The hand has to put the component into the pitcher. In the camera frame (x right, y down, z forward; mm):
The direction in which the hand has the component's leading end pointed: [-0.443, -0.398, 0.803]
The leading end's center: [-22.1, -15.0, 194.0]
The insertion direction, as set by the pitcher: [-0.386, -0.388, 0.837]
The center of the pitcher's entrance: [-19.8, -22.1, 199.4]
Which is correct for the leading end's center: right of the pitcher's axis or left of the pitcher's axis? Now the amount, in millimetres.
5 mm left
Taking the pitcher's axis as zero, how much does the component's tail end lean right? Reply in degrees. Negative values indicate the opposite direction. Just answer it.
+4
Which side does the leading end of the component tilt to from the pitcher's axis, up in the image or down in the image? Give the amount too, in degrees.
1° up
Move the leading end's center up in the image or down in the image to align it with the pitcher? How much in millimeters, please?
4 mm up
